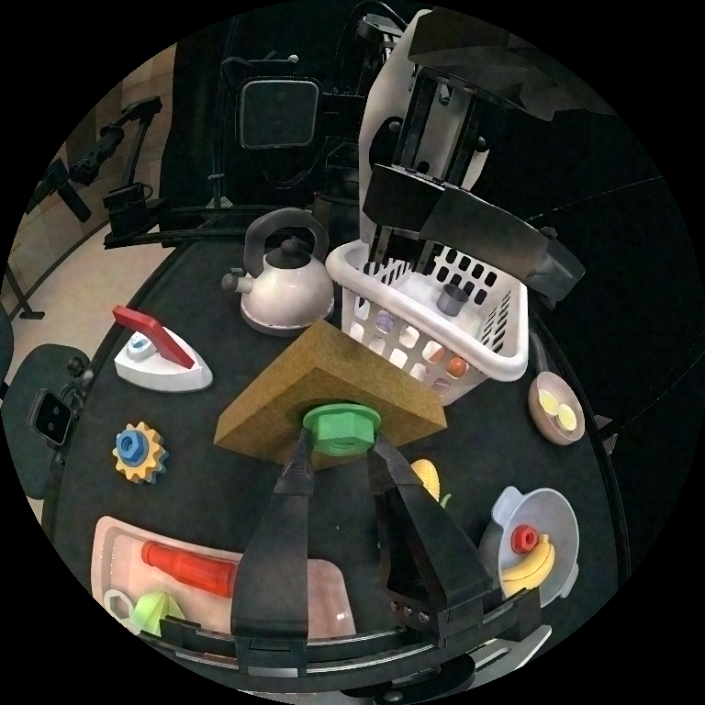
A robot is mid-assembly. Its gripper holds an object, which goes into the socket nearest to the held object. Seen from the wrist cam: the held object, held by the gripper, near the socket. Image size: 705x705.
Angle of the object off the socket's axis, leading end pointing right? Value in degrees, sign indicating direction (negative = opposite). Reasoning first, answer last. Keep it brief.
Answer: Leading end at [342, 421]
10 mm back along its center line: [342, 442]
If it were straight, that would be at [342, 442]
The difference has a component of 0.4 px right
At about 2.34 px/mm, that's 0.4 / 2.34 = 0.2 mm
Its tail end leans asin(0.2 / 10) = 1° that way, so its leading end points left
Answer: -1
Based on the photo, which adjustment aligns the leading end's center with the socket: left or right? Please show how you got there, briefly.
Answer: Leading end at [342, 421], socket at [329, 419]
Gap along the axis ≈ 0.8 mm
Pushed straight in, it lands at [341, 420]
Its miss has a component of 12.2 px right
Scale that way ≈ 2.24 px/mm
Offset = 12.2 / 2.24 = 5.4 mm
Answer: Left
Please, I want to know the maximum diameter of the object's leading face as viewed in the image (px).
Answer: 77
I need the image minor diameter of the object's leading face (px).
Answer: 33
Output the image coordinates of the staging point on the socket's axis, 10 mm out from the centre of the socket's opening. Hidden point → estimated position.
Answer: [329, 440]
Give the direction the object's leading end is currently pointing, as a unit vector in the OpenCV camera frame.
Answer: [-0.05, -0.75, 0.66]
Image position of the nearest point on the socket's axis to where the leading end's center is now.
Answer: [329, 420]
